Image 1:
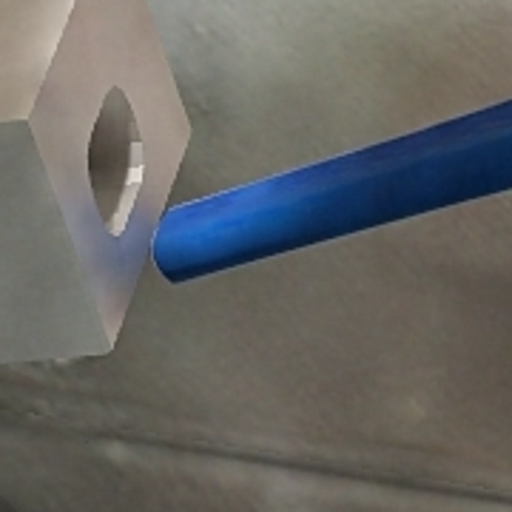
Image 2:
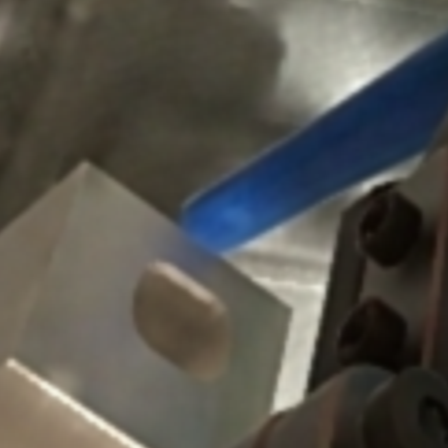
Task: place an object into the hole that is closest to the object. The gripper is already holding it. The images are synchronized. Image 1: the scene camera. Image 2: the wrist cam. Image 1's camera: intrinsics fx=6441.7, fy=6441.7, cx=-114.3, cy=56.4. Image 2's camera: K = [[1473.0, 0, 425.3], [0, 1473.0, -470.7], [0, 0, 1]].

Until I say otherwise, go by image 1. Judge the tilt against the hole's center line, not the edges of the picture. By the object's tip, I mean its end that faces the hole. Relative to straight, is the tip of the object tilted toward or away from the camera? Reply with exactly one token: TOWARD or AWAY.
AWAY

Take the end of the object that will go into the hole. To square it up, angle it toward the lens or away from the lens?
Toward the lens

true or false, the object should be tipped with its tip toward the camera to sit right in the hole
true

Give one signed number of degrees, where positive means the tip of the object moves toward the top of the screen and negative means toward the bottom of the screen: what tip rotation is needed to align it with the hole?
11

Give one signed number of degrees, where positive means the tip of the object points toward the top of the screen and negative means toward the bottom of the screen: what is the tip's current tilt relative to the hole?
-11

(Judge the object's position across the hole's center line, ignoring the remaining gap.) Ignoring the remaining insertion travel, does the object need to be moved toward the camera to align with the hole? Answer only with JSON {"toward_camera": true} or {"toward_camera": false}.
{"toward_camera": true}

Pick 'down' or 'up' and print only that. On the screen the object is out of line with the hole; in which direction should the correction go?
up

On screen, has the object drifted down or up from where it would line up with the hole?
Down

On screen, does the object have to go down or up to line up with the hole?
Up
